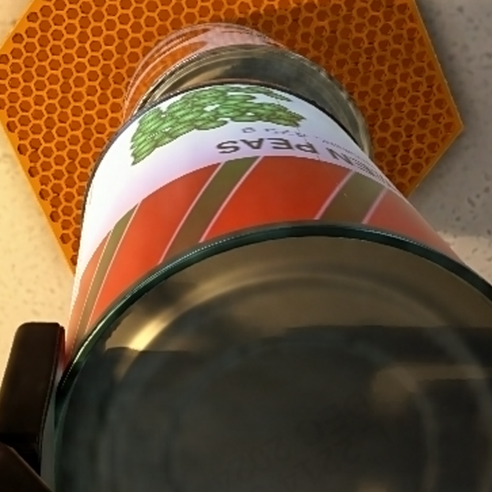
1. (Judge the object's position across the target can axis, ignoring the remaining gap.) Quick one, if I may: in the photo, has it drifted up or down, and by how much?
Down, 6 mm

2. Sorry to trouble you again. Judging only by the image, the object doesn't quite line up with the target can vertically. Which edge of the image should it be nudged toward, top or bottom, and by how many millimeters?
Top, 6 mm

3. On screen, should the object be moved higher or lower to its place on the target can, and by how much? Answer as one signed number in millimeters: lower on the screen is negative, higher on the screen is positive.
+6 mm

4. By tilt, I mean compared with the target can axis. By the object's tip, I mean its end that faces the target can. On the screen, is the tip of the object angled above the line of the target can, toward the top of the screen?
Yes

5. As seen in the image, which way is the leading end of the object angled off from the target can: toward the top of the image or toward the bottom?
top

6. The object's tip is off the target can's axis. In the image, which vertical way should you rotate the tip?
Down

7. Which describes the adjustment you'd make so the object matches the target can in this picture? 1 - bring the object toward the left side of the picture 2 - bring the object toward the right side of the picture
2

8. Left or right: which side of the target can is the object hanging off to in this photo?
left
